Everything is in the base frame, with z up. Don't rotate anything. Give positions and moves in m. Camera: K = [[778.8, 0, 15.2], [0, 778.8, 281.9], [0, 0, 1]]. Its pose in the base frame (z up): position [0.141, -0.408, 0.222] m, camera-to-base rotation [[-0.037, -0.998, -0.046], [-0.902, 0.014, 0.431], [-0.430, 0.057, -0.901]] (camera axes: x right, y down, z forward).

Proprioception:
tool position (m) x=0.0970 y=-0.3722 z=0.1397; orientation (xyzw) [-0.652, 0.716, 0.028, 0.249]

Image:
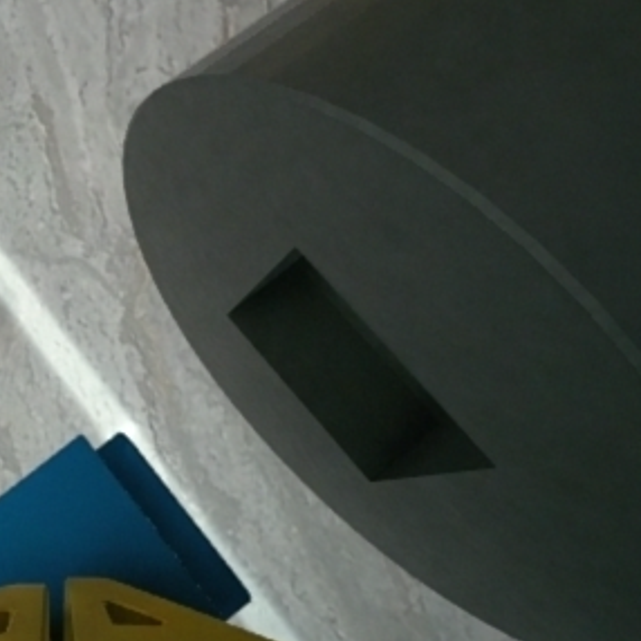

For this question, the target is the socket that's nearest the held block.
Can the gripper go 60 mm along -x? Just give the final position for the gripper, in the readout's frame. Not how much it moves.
x=0.0370 y=-0.3722 z=0.1397

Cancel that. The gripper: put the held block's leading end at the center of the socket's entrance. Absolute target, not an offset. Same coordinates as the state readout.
x=0.1137 y=-0.3927 z=0.1212
